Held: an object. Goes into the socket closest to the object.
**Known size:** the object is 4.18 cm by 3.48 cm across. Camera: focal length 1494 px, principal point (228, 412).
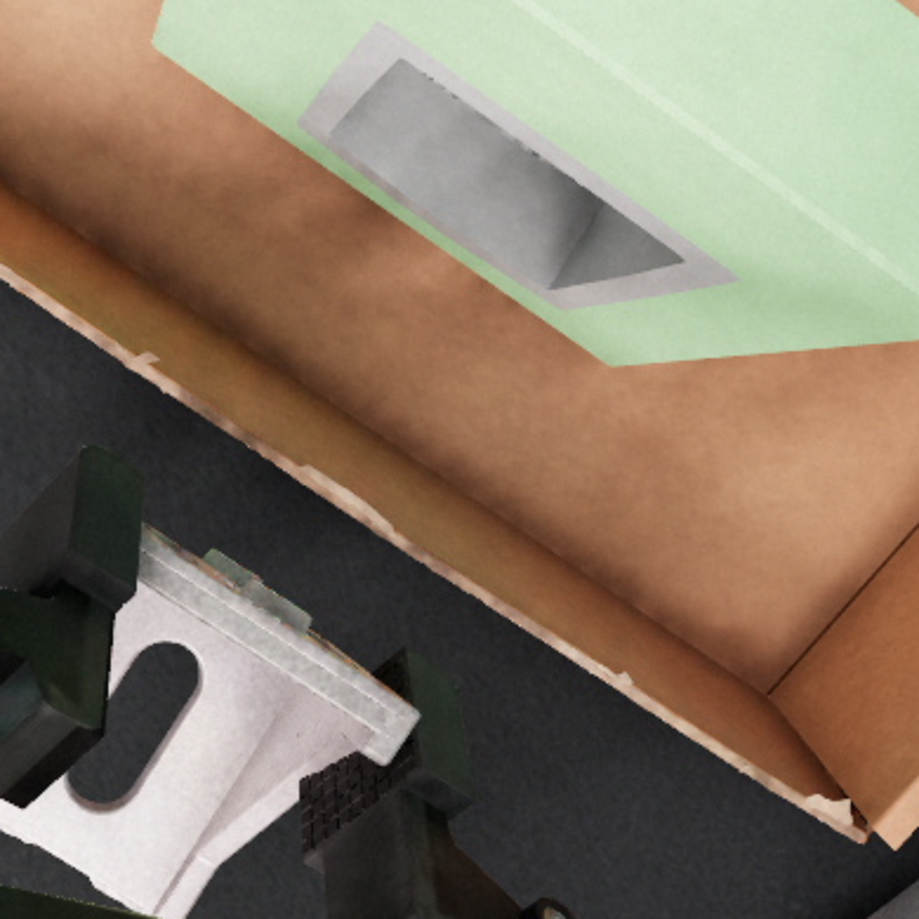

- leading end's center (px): (258, 579)
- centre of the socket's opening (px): (483, 191)
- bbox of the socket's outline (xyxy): [320, 55, 689, 295]
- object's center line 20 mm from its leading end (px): (160, 730)
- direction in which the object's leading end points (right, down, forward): [0.54, -0.84, 0.07]
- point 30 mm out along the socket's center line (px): (341, 409)
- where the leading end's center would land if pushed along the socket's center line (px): (502, 205)
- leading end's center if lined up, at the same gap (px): (238, 566)
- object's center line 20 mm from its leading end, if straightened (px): (159, 730)
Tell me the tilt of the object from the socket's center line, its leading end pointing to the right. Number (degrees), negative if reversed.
-0.4
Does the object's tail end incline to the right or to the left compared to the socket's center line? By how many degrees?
right, 0.4°
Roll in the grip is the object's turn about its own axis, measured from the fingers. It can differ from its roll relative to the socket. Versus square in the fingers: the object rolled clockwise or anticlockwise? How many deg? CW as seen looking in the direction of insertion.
anticlockwise, 14.0°
